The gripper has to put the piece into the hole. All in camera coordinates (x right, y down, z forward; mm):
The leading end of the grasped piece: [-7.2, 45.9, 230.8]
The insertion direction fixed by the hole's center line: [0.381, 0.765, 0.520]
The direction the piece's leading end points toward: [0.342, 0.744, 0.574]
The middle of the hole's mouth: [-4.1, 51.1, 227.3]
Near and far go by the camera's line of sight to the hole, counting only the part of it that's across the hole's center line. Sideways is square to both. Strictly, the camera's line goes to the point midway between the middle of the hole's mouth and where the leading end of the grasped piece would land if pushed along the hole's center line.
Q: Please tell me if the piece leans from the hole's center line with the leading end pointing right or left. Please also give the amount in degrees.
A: 0.9° left

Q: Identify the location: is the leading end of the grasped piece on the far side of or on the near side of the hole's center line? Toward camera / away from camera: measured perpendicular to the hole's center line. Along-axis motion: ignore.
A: Far side

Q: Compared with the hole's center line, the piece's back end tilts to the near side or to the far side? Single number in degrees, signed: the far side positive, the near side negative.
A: -3.8
